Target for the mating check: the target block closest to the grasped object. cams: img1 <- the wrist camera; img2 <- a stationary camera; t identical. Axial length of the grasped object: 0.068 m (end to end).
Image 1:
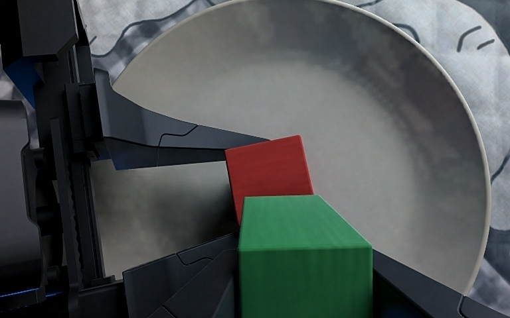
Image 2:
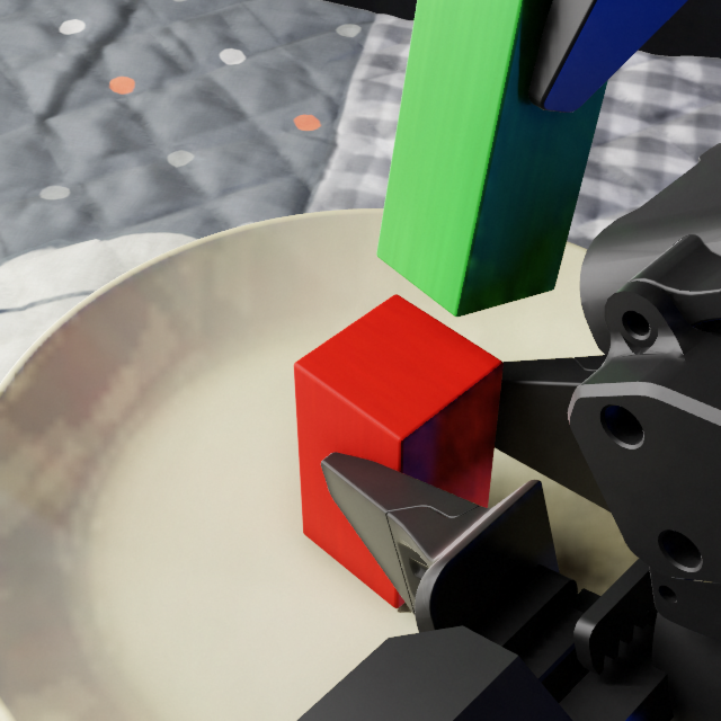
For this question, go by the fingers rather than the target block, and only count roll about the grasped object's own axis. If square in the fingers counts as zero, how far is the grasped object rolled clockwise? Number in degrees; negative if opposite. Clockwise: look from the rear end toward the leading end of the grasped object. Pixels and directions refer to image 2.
1

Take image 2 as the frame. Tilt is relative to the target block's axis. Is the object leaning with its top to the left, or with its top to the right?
Top to the right

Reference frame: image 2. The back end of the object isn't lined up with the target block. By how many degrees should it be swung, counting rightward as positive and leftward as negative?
-6°

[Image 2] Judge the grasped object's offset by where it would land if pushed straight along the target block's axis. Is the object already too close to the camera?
No

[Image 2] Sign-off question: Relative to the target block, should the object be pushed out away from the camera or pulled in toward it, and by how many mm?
In toward the camera, 17.1 mm

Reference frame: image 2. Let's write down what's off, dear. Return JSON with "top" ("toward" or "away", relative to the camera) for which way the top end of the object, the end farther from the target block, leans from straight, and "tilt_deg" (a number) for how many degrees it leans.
{"top": "away", "tilt_deg": 12}

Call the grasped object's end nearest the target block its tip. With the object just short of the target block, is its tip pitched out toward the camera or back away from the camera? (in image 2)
Out toward the camera

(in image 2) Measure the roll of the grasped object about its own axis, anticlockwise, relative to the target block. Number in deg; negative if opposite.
-10

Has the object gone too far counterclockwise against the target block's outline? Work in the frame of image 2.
No
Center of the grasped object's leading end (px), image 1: (282, 233)
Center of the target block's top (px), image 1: (269, 180)
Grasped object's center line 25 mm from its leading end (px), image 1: (288, 253)
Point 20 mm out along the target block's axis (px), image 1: (266, 174)
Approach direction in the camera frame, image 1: [0.08, 0.15, 0.99]
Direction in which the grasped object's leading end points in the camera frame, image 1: [-0.01, -0.07, 1.00]
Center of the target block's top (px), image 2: (398, 361)
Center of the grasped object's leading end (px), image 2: (464, 273)
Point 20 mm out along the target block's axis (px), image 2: (401, 289)
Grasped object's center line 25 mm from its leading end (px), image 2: (486, 167)
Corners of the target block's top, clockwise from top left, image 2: (290, 361), (396, 289), (506, 361), (401, 442)
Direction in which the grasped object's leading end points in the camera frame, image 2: [-0.13, 0.83, 0.54]
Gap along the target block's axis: 10.7 mm
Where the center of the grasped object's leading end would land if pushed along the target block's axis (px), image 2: (461, 310)
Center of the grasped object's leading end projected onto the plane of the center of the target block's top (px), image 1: (283, 233)

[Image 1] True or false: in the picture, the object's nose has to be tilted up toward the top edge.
False

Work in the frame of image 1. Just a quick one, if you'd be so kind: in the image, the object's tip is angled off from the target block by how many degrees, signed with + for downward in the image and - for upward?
-12°
